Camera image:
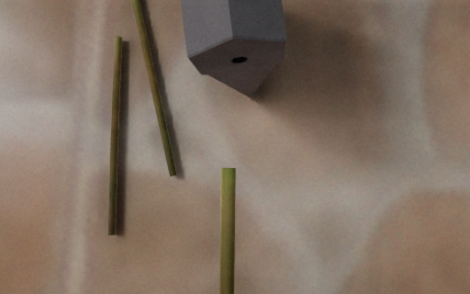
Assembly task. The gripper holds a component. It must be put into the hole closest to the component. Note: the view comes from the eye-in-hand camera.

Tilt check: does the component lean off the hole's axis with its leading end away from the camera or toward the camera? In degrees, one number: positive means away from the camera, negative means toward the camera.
1

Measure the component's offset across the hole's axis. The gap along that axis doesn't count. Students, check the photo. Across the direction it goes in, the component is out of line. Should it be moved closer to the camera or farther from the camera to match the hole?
Farther

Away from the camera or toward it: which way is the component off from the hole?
toward

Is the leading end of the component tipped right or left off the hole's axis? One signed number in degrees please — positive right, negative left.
8

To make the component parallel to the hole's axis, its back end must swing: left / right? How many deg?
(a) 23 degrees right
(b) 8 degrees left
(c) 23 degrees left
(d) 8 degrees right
d
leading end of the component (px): (228, 168)
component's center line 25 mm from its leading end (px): (226, 264)
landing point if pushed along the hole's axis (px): (214, 56)
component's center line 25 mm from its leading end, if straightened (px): (240, 263)
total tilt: 8 degrees
